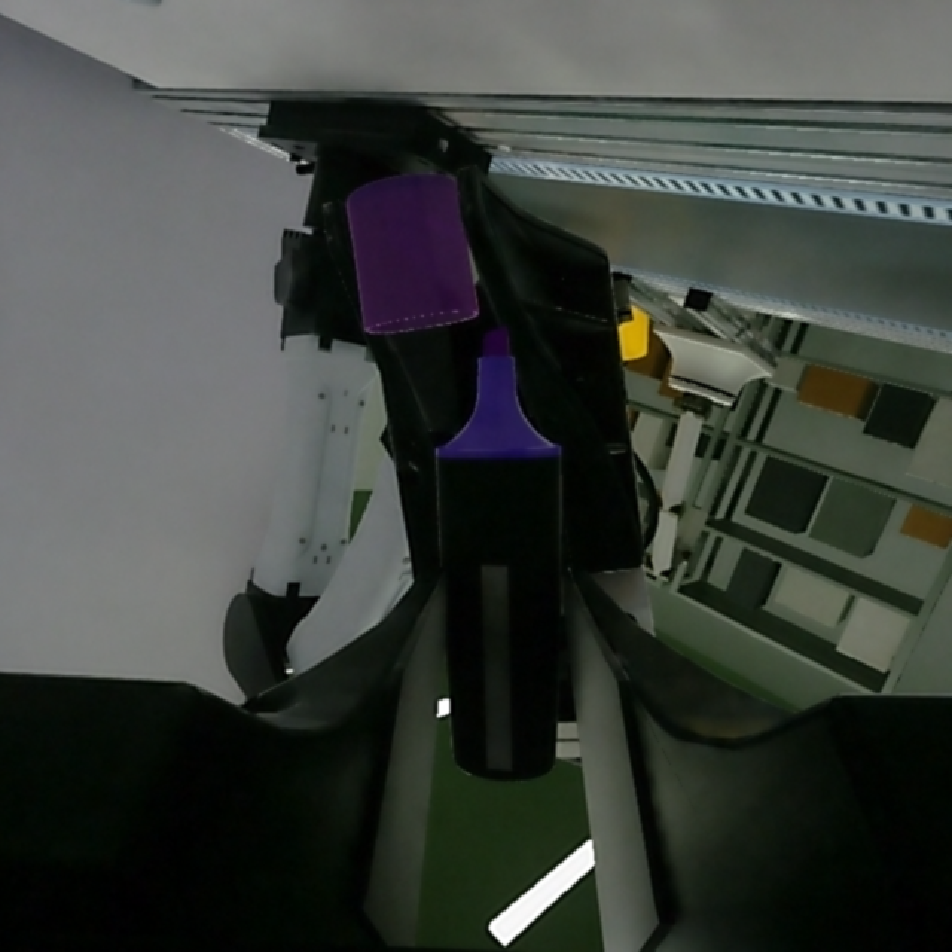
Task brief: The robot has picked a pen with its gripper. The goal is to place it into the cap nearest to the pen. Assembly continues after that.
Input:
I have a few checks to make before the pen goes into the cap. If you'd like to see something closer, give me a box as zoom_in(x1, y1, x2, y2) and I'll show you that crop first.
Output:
zoom_in(270, 60, 730, 520)
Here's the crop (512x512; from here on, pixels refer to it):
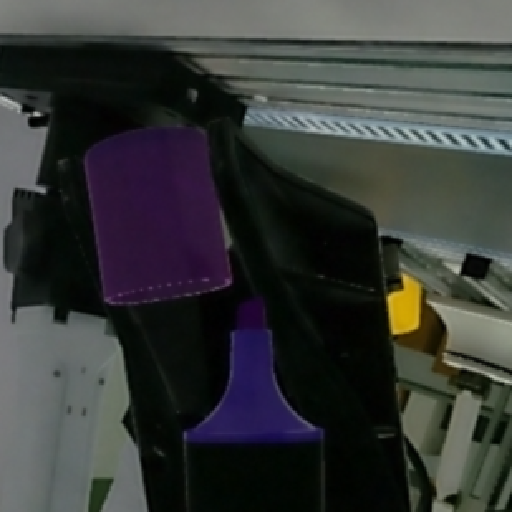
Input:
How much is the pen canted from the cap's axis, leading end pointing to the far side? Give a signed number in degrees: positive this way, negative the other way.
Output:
-3
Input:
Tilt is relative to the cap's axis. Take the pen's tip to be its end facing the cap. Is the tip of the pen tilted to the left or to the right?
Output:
The tip is tilted to the right.
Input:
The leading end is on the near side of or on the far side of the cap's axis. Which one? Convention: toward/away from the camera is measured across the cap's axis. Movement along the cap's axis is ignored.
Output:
near side
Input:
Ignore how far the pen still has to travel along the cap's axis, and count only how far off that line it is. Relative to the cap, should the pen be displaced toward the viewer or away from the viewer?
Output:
Away from the viewer
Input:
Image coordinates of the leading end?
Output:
(251, 296)
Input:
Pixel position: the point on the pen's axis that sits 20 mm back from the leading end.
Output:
(253, 399)
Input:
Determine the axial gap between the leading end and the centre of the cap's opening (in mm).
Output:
5.2
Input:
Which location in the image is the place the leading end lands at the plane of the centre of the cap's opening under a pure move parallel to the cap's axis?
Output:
(247, 269)
